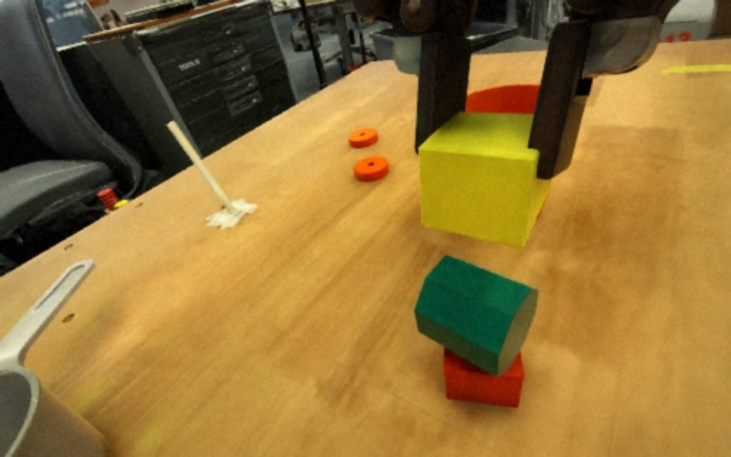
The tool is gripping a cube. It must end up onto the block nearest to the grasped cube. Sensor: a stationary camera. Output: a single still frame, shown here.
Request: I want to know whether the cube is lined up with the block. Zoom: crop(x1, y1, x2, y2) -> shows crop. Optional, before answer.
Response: crop(320, 100, 590, 370)
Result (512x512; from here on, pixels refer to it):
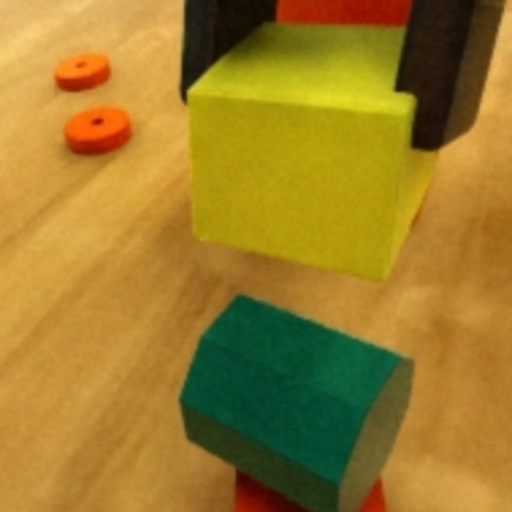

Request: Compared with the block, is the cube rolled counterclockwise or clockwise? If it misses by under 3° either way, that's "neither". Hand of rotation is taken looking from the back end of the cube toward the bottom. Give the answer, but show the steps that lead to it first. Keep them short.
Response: Across its bottom, its midline runs from (227, 195) to (411, 230)
Matched to the block, that would run from (232, 189) to (406, 238)
So it's rolled about 8° counterclockwise
Final answer: Counterclockwise

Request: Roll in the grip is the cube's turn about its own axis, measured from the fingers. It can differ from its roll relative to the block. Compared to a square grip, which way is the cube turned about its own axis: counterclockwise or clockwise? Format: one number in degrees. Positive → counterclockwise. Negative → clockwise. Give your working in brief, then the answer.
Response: Across its bottom, its midline runs from (227, 195) to (411, 230)
Square in the fingers, that would run from (231, 190) to (407, 236)
So it's rolled about 6° counterclockwise
Final answer: 6

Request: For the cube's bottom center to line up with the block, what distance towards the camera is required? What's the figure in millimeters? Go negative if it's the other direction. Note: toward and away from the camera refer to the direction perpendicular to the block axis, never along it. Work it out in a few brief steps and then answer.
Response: Bottom at (312, 211), block at (295, 344)
Gap along the axis ≈ 32.8 mm
Pushed straight on, it lands at (311, 333)
Its miss has a component of 11.3 px farther from the camera
Scale that way ≈ 3.46 px/mm
Offset = 11.3 / 3.46 = 3.3 mm
Final answer: 3.3

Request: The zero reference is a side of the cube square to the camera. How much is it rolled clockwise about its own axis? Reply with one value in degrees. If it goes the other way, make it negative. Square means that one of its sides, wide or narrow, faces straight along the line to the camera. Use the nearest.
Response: 20

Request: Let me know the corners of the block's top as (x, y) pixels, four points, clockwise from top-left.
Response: (239, 289), (403, 354), (365, 412), (198, 334)

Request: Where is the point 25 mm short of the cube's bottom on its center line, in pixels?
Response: (311, 88)

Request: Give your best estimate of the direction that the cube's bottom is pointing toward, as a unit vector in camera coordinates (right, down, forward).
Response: [0.21, 0.77, 0.60]

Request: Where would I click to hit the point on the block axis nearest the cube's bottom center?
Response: (293, 222)

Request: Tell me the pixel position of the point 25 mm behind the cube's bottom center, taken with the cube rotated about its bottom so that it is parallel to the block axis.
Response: (313, 87)
